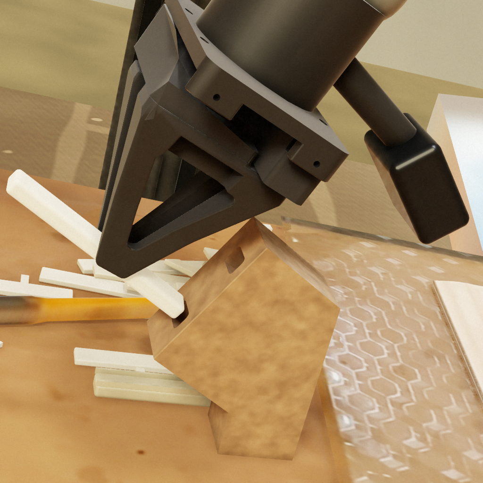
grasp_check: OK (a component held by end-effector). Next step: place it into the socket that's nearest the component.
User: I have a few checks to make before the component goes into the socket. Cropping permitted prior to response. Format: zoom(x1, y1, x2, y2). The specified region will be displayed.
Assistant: zoom(120, 280, 220, 380)
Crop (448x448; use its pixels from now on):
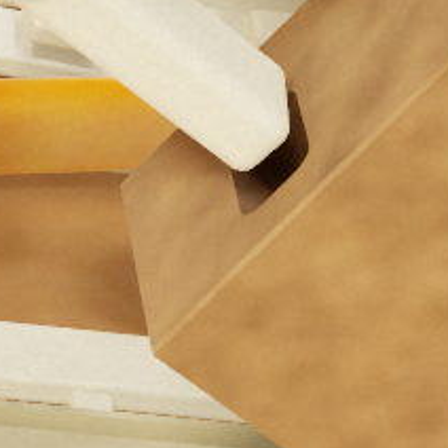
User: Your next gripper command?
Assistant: Twist the component 6° counterclockwise, as seen from its rear end. Shift the component 2 mm down in the image and 1 mm closer to the camera. Then slide it straight in.
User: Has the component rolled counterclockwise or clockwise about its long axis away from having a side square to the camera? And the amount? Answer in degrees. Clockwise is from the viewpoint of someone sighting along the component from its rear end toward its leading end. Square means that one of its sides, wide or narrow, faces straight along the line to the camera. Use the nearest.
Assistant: 25° clockwise
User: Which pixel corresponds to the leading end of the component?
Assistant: (268, 125)
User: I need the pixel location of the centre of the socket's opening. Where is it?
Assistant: (268, 152)
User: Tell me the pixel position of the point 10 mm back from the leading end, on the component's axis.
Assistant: (192, 68)
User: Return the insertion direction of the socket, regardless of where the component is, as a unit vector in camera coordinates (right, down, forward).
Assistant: [0.70, 0.57, 0.43]
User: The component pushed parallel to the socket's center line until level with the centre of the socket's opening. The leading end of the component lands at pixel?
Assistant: (278, 133)
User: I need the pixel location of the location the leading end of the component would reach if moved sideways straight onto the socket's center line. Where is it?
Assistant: (258, 144)
